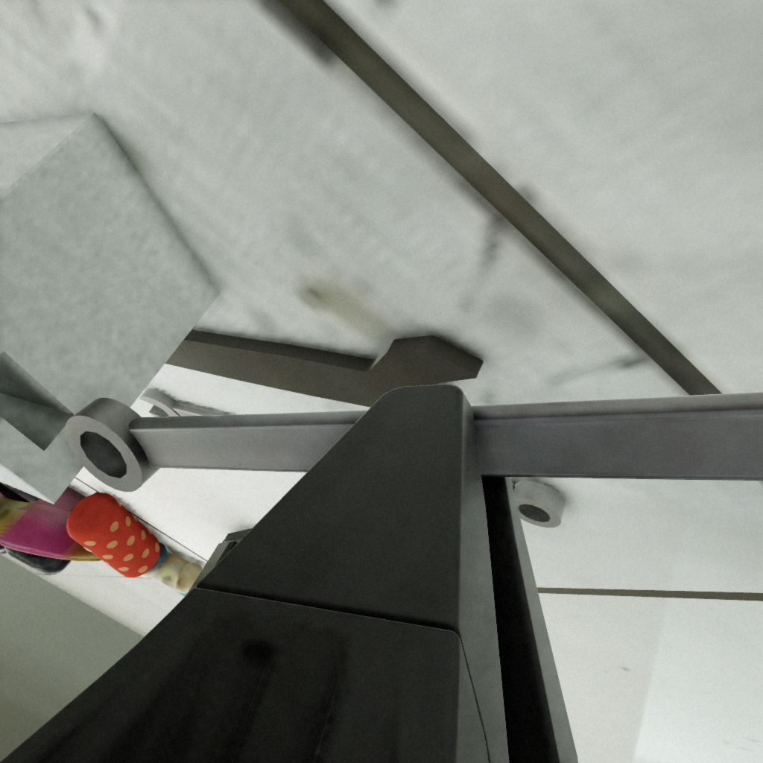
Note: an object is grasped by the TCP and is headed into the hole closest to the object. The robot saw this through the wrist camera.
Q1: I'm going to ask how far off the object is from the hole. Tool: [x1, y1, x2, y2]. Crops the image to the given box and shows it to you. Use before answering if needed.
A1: [0, 300, 390, 690]
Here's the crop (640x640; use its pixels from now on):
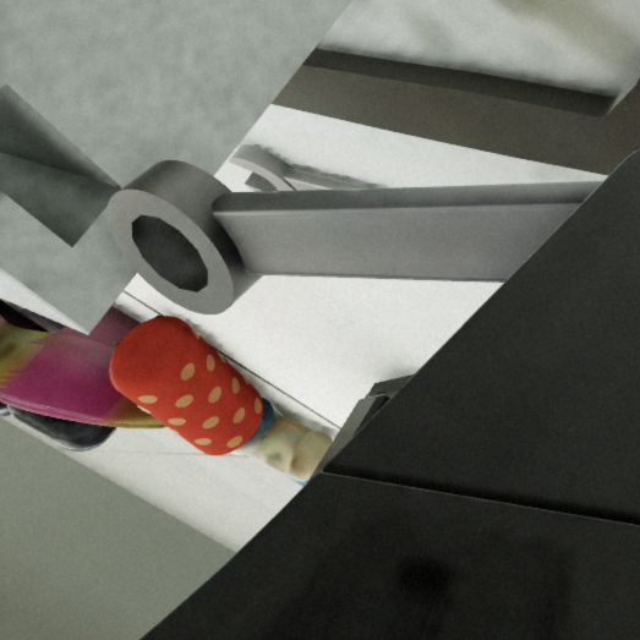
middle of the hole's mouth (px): (40, 168)
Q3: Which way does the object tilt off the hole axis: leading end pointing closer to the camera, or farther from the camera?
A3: farther
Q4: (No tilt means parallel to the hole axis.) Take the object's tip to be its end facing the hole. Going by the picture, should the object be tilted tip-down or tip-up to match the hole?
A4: tip-up
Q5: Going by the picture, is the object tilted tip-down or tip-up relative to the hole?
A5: tip-down
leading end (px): (141, 238)
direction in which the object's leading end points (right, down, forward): [-0.85, 0.06, 0.53]
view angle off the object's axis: 33°
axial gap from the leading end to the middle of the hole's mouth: 22.7 mm
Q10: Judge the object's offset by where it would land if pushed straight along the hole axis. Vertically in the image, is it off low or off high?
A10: Low
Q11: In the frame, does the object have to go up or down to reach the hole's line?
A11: It has to go up in the frame.
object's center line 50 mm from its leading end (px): (464, 234)
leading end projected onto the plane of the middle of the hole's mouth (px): (34, 203)
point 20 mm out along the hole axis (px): (134, 196)
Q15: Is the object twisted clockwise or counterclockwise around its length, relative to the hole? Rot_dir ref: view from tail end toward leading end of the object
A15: clockwise
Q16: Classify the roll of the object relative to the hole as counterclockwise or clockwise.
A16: clockwise
